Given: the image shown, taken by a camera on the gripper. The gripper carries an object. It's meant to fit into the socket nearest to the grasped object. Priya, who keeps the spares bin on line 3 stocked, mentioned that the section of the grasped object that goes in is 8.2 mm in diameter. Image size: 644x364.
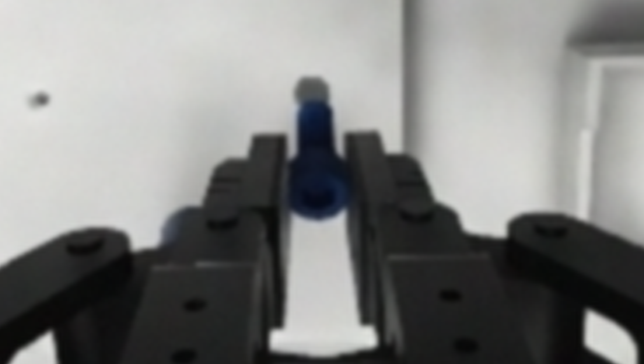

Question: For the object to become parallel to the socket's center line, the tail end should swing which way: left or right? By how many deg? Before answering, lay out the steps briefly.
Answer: Leading end at (314, 113)
20 mm back along its center line: (316, 170)
If it were straight, that would be at (315, 135)
The difference has a component of 1.1 px right
At about 4.91 px/mm, that's 1.1 / 4.91 = 0.2 mm
Its tail end leans asin(0.2 / 20) = 1° that way, so its leading end points left
=> 1 degree left
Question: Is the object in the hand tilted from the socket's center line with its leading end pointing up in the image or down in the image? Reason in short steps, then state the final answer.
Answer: Leading end at (314, 113)
20 mm back along its center line: (316, 170)
If it were straight, that would be at (315, 135)
The difference has a component of 36.7 px down in the image
At about 4.72 px/mm, that's 36.7 / 4.72 = 7.8 mm
Its tail end leans asin(7.8 / 20) = 23° that way, so its leading end points up in the image
=> Up
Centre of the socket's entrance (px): (312, 93)
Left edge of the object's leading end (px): (296, 113)
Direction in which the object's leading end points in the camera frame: [-0.05, -0.58, 0.81]
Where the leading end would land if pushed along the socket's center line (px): (314, 93)
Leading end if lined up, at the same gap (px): (312, 113)
